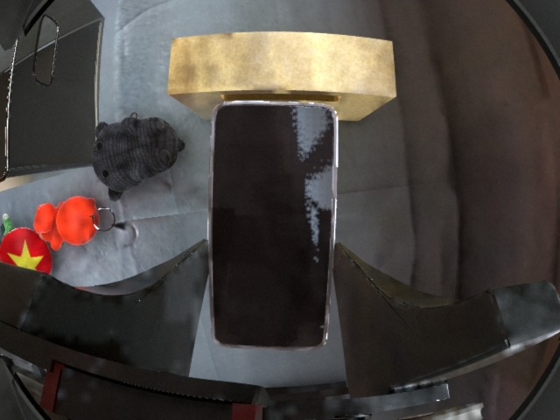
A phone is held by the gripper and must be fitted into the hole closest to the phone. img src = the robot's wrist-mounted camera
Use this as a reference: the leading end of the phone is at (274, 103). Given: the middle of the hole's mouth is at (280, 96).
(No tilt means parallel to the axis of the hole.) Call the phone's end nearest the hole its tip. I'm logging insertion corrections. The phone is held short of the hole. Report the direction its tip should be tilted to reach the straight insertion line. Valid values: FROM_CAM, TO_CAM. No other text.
TO_CAM
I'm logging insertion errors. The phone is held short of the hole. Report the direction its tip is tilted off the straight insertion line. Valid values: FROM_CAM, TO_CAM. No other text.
FROM_CAM
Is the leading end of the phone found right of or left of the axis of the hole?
left
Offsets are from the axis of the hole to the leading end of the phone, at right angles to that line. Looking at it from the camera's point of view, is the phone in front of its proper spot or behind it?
front
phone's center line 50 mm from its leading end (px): (272, 195)
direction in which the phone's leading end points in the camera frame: [0.03, -1.00, -0.06]
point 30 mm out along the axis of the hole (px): (280, 146)
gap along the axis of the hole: 8 mm
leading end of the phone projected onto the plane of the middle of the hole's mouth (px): (275, 90)
